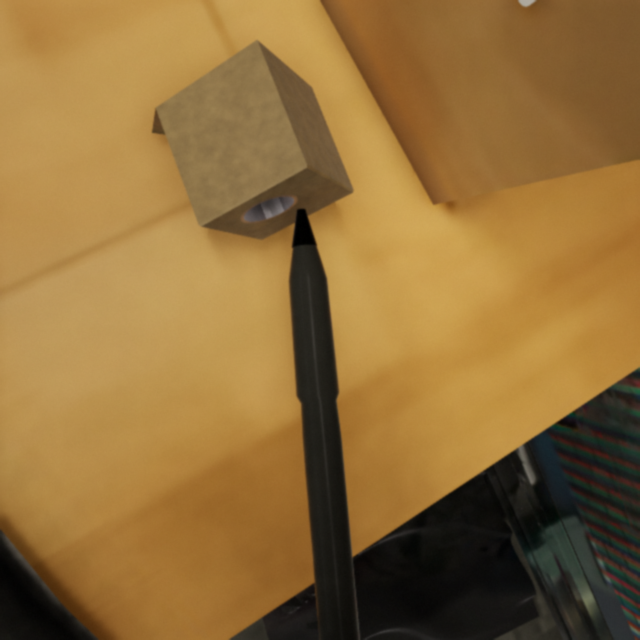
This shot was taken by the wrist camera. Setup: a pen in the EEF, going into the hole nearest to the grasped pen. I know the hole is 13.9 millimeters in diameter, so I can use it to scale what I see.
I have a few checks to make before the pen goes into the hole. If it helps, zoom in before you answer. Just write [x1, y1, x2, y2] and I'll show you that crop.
[190, 140, 410, 360]
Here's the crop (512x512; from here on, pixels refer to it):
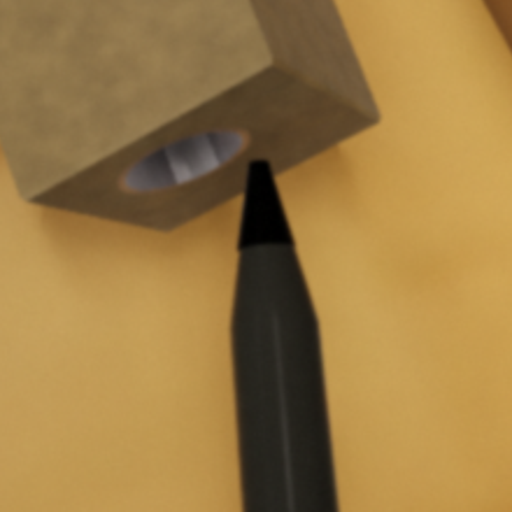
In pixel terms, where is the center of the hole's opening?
[184, 161]
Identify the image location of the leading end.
[258, 162]
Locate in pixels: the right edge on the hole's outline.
[242, 138]
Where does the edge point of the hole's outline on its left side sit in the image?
[125, 184]
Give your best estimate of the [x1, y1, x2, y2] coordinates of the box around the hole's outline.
[125, 131, 242, 190]
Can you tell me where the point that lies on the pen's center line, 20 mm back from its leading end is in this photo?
[274, 340]
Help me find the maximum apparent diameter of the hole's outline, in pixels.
125
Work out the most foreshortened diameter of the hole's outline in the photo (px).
40
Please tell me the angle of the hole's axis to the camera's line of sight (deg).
71
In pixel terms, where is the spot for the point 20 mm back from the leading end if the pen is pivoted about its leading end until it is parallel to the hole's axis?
[323, 327]
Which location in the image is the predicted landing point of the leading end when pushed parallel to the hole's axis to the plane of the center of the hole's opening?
[248, 137]
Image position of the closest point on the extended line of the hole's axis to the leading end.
[193, 186]
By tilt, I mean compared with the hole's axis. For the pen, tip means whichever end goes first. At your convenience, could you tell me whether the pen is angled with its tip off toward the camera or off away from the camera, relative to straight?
Toward
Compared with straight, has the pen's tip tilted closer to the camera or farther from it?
Closer to the camera.
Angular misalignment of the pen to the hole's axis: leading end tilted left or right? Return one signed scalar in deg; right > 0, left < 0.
16
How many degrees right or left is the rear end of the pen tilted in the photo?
16° left.
